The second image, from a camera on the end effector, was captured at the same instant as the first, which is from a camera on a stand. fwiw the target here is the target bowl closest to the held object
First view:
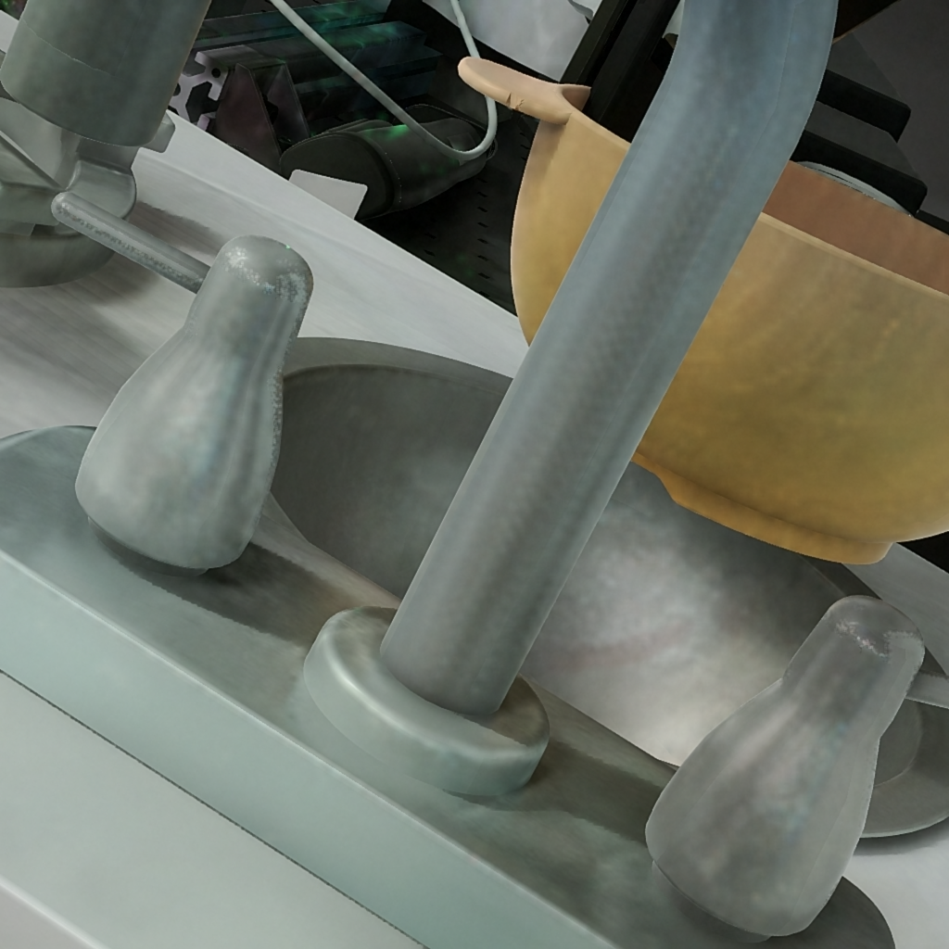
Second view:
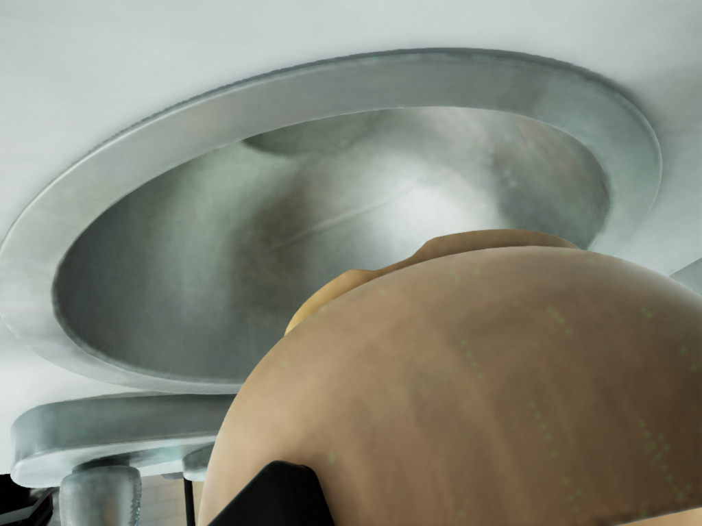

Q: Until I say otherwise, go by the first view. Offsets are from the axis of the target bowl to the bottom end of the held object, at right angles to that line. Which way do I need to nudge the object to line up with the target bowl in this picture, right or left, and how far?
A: Left, 12 mm

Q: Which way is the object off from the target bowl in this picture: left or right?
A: right

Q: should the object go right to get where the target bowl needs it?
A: no

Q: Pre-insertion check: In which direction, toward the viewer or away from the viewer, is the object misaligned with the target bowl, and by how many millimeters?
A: Away from the viewer, 21 mm

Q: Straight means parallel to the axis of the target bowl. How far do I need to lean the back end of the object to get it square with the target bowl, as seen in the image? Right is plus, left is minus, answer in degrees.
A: 3°

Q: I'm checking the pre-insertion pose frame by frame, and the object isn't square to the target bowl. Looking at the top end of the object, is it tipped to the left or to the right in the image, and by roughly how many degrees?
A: To the left, about 3°

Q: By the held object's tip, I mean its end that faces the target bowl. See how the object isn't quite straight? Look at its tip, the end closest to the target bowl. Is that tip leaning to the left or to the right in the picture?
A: Right

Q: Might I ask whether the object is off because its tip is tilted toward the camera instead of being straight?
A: Yes
